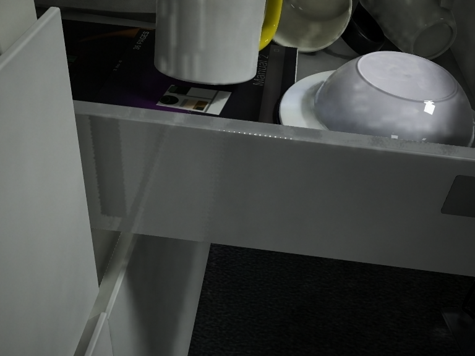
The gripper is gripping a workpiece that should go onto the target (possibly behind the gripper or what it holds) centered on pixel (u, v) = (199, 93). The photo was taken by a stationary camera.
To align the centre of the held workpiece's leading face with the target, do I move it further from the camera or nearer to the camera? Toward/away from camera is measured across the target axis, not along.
nearer
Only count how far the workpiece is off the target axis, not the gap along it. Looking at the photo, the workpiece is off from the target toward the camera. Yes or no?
No
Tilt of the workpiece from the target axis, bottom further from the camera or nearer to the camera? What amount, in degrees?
12° nearer
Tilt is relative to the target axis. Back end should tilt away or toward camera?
toward
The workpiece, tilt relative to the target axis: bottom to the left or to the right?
left
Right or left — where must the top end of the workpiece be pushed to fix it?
It must be pushed to the left.
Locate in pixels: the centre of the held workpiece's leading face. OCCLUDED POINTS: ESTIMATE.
(205, 69)
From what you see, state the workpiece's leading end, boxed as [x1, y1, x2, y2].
[154, 55, 255, 85]
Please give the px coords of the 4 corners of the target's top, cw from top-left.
(139, 28), (298, 47), (289, 192), (53, 161)
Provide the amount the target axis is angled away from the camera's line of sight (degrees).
59
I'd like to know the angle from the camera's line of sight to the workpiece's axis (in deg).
74
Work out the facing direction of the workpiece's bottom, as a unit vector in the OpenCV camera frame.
[-0.11, 0.88, 0.46]
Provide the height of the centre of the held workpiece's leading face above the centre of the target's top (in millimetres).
16
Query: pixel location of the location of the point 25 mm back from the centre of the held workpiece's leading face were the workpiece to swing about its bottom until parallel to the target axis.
(206, 39)
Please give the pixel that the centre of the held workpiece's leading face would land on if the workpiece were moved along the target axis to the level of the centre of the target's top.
(204, 87)
